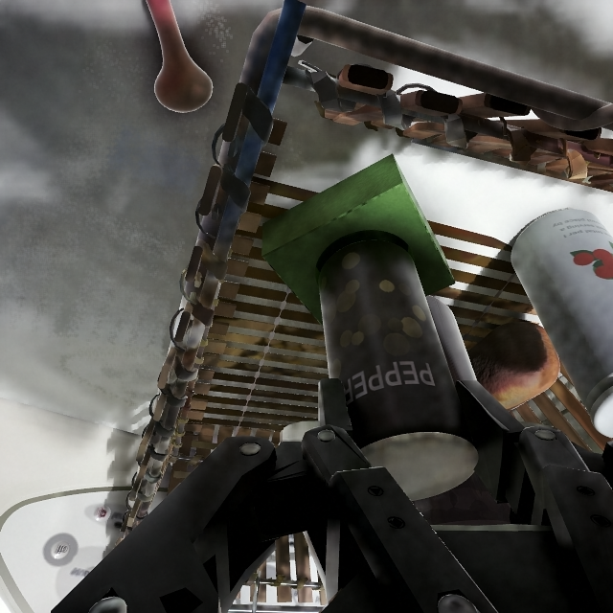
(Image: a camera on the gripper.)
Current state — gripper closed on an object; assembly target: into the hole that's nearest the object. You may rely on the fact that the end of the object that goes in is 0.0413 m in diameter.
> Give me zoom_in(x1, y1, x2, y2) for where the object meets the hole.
zoom_in(240, 180, 600, 540)
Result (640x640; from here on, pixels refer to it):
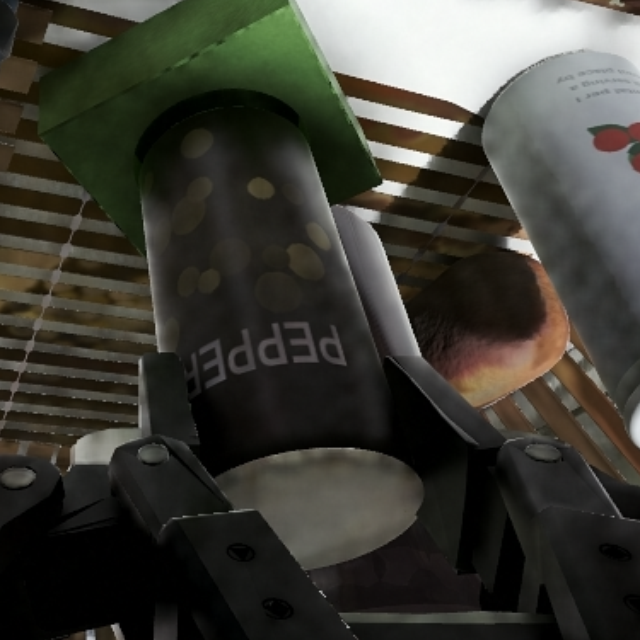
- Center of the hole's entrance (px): [221, 160]
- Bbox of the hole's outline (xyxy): [132, 88, 309, 223]
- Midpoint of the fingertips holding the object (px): [275, 395]
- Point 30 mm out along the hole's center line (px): [239, 250]
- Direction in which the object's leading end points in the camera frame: [-0.07, -0.71, 0.71]
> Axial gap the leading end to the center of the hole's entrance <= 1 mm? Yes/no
Yes
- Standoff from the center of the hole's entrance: 0.9 mm
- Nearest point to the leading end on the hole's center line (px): [221, 162]
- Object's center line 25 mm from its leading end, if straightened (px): [238, 242]
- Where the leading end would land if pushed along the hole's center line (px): [223, 166]
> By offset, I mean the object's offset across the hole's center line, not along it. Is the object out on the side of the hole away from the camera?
Yes
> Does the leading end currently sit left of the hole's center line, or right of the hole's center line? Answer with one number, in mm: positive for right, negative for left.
0.1
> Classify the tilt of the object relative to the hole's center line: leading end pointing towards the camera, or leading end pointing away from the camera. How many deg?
Towards, 1°
